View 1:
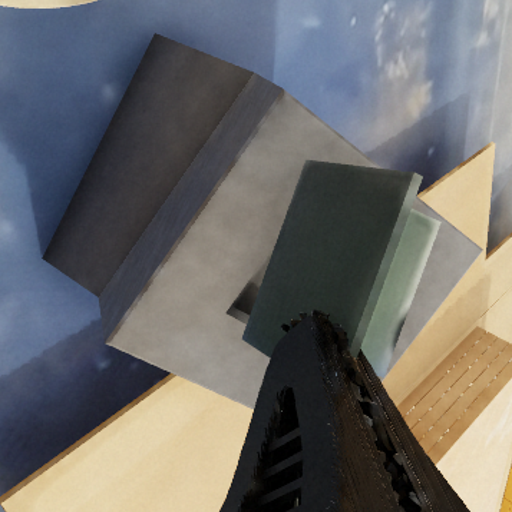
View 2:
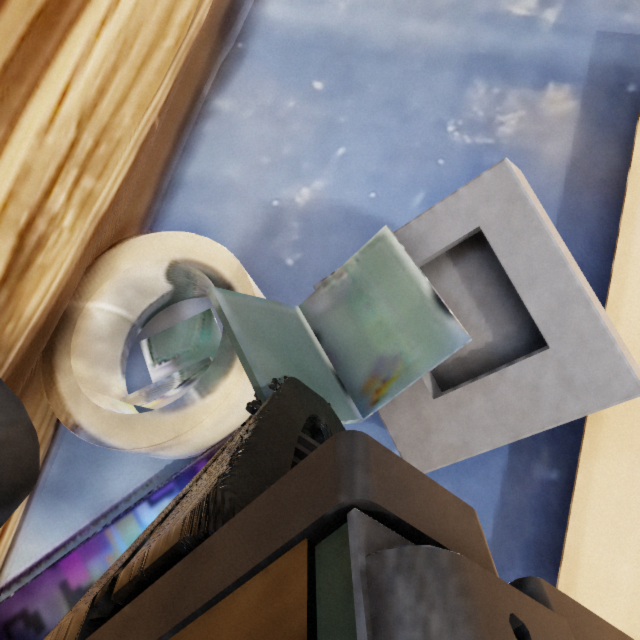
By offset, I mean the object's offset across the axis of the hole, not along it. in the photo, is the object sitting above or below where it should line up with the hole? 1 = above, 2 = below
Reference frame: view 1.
1

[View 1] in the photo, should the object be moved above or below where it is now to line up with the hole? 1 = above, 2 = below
2

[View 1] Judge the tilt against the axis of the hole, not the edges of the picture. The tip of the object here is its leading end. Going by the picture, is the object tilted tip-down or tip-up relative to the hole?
tip-down

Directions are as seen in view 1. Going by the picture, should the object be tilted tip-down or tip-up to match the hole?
tip-up

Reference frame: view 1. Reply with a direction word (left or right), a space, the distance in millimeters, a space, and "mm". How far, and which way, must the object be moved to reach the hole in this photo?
right 5.0 mm

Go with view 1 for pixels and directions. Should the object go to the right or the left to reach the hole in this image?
The right

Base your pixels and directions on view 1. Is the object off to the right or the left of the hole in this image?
The left

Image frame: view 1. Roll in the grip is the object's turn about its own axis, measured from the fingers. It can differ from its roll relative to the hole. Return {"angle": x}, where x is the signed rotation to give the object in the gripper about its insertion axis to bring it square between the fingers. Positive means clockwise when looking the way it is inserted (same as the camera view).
{"angle": -2.1}

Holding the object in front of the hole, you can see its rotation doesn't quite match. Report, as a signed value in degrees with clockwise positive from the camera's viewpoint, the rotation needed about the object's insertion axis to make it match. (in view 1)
+11.0 degrees

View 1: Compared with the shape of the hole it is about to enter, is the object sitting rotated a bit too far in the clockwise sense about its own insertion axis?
No

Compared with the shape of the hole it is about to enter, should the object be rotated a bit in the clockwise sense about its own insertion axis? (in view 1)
Yes

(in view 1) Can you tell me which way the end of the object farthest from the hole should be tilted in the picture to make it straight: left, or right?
Left
